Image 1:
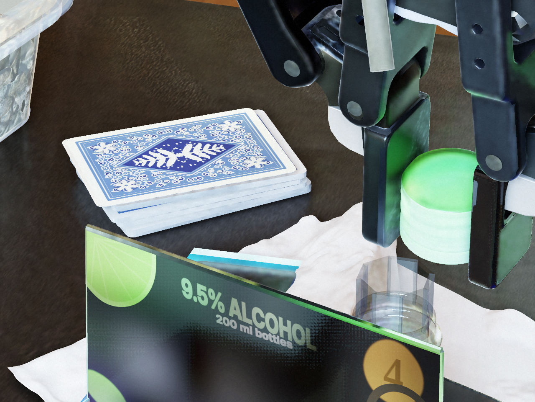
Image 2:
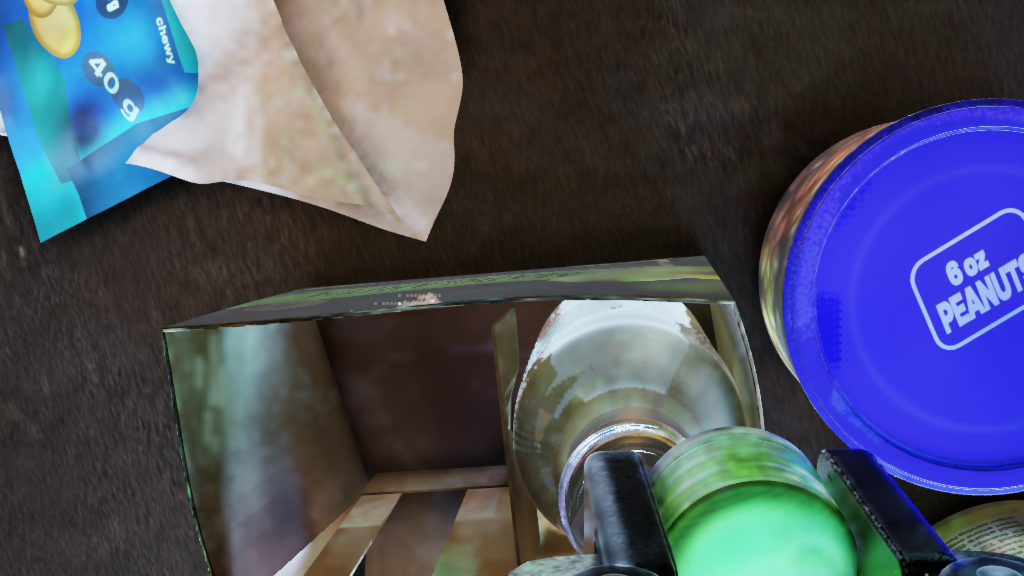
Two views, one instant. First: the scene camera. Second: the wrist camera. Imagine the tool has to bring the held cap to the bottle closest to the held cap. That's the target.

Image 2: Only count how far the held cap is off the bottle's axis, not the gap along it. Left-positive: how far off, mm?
-12.9 mm
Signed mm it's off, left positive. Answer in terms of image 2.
-12.9 mm
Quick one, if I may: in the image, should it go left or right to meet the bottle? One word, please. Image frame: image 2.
left
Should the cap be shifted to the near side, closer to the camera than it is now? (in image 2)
No
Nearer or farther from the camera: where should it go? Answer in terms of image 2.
farther
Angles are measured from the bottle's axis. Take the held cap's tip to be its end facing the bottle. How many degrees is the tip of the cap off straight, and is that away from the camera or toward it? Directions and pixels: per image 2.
10°, toward the camera
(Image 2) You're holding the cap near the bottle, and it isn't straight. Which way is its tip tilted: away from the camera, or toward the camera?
toward
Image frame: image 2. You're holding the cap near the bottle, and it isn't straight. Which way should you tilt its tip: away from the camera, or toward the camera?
away
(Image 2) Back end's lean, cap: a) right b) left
a
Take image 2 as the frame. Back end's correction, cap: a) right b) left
b
